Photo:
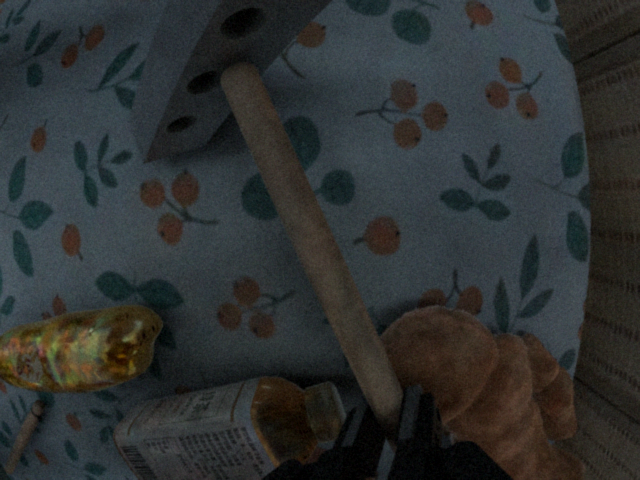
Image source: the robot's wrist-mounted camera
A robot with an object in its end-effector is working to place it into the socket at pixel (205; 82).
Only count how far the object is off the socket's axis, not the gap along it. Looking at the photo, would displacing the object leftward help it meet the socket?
Yes
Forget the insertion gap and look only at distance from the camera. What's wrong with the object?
Too close to the camera.
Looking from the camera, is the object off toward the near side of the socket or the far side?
Near side
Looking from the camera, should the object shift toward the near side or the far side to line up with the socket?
Far side
